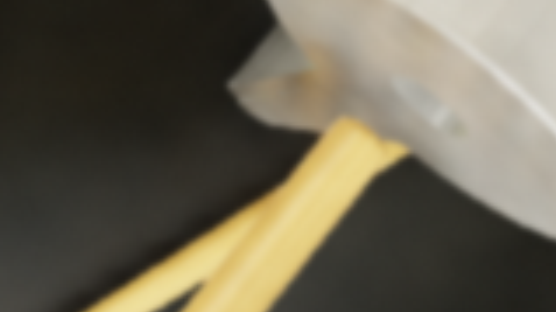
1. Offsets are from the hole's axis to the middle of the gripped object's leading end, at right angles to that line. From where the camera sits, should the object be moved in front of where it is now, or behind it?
in front
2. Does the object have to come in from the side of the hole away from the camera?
Yes
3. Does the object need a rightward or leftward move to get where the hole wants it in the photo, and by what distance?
Rightward, 3.7 mm
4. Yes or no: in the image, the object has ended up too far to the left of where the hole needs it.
Yes
